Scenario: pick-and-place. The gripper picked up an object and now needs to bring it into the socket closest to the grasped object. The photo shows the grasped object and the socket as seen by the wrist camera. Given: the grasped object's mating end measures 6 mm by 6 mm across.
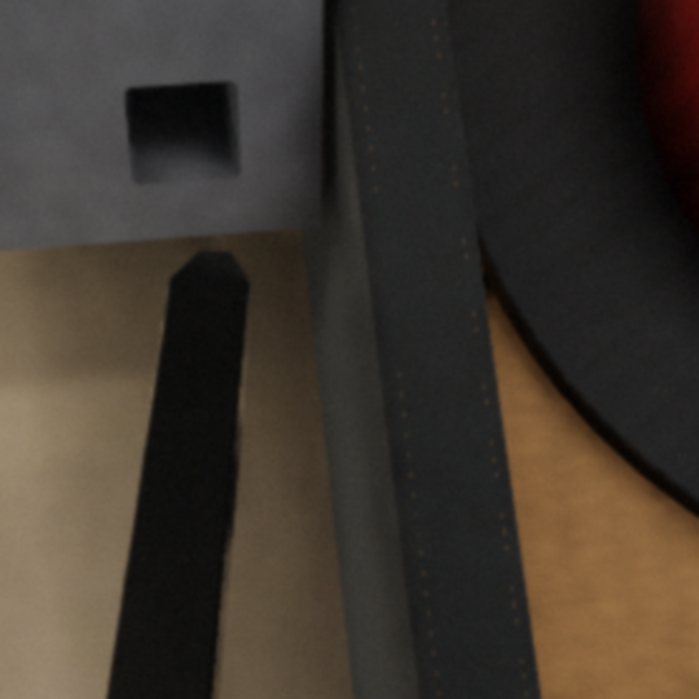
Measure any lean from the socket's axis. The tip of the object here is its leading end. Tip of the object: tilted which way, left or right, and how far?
8° to the right
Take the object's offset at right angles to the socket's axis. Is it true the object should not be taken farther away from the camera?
Yes
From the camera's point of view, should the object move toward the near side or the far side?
Toward the near side.
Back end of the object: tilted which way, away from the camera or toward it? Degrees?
Toward the camera, 2°
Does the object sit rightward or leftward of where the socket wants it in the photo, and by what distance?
Rightward, 1.1 mm
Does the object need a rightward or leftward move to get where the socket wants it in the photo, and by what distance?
Leftward, 1.1 mm
